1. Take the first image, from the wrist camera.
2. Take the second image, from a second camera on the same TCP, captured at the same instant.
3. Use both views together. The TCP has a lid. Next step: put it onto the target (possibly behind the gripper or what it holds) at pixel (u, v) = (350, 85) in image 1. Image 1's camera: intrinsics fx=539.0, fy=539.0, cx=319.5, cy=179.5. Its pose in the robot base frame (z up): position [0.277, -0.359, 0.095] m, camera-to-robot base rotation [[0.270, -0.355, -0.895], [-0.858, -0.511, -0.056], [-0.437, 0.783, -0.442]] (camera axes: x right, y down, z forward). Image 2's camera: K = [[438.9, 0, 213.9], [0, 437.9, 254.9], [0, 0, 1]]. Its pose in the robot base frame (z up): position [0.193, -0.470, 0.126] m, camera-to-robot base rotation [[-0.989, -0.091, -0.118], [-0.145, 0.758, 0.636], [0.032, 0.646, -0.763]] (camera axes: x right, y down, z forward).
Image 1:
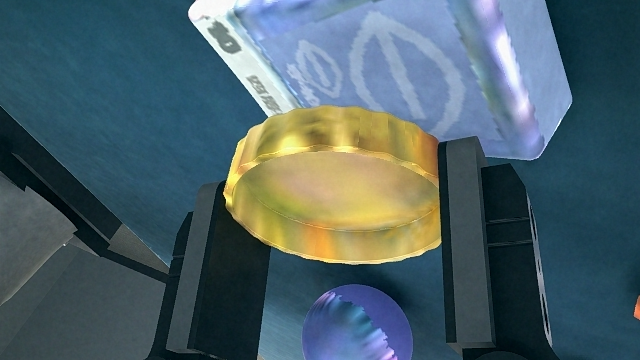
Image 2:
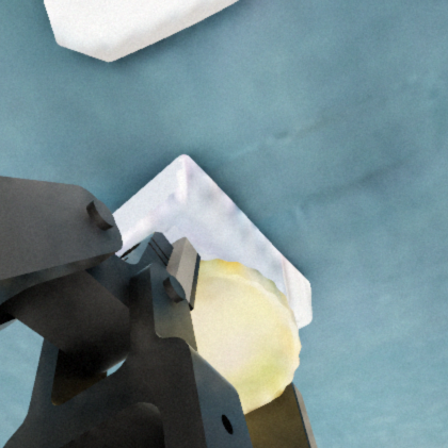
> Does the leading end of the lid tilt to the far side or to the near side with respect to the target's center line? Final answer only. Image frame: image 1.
Far side
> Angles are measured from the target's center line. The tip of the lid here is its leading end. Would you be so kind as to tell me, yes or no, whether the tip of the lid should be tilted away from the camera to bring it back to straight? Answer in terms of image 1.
No
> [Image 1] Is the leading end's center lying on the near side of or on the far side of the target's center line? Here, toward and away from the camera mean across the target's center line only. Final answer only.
Far side
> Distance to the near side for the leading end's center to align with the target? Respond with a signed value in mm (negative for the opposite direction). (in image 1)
4.5
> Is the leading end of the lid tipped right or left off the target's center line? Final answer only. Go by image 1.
Left
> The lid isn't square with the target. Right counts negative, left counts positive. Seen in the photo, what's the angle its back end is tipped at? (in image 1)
-18°
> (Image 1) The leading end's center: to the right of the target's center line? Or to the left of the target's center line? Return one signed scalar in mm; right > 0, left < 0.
8.4
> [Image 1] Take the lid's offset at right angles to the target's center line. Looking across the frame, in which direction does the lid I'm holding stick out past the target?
To the right.
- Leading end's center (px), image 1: (343, 176)
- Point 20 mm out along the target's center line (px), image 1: (310, 153)
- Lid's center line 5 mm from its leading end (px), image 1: (341, 195)
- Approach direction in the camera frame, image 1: [0.44, -0.78, 0.44]
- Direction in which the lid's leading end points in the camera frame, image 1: [0.11, -0.84, 0.54]
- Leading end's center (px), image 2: (215, 331)
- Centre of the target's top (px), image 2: (198, 305)
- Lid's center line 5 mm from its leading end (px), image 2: (214, 340)
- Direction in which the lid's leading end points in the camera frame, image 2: [0.08, -0.36, 0.93]
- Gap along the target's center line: 18.4 mm
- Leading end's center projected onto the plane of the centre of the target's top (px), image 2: (213, 288)
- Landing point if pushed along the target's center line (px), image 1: (376, 113)
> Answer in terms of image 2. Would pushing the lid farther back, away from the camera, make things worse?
No
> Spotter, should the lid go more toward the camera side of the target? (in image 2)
No
